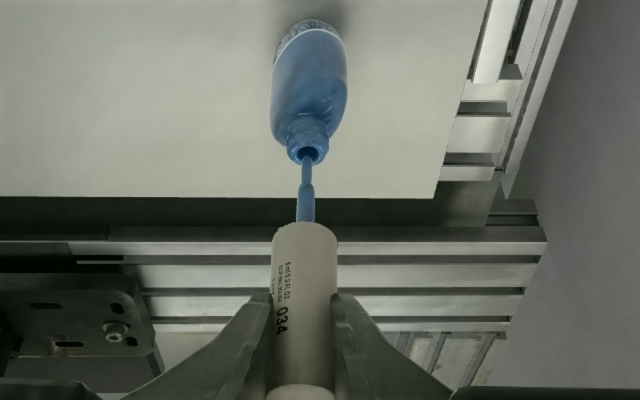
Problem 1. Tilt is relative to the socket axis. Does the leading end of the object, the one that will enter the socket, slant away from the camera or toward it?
away
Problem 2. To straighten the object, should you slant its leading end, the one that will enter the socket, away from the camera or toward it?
toward
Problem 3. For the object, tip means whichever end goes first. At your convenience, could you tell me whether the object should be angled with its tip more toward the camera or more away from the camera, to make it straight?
Toward
